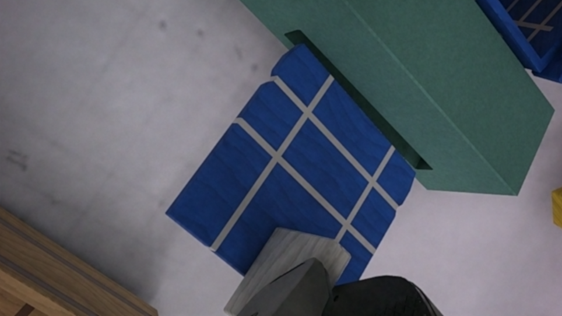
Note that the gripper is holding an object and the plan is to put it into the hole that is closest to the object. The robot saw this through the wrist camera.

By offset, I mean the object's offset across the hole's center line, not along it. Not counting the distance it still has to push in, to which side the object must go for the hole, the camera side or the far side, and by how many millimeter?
To the far side, 1.7 mm.
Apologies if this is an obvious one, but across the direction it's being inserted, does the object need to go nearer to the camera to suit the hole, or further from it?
further
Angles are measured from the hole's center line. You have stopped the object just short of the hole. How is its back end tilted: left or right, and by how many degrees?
Left, 2°
